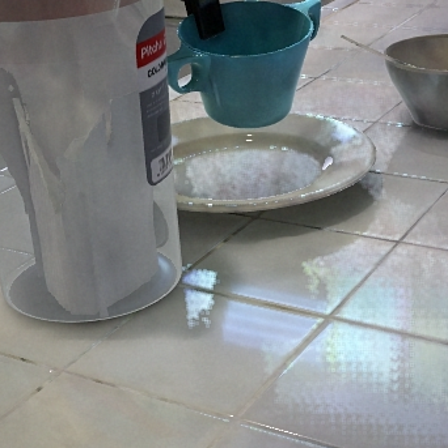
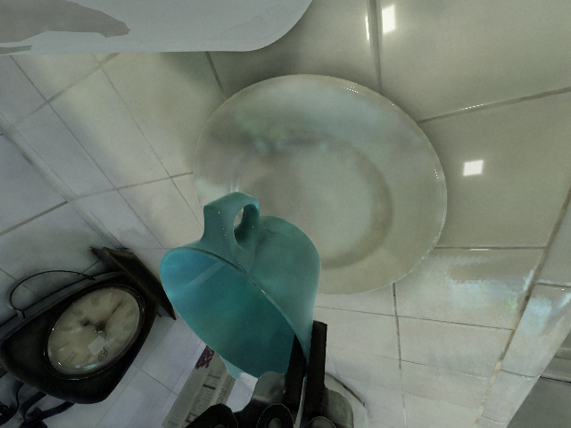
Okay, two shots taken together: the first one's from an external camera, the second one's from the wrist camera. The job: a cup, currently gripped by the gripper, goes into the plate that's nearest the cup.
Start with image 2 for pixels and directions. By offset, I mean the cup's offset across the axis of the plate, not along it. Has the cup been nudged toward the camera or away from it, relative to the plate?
Away from it
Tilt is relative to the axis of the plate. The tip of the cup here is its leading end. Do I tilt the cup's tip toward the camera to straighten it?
Yes.
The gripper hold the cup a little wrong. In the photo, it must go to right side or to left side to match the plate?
Right side
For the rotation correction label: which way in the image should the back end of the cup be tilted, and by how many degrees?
Right, 9°
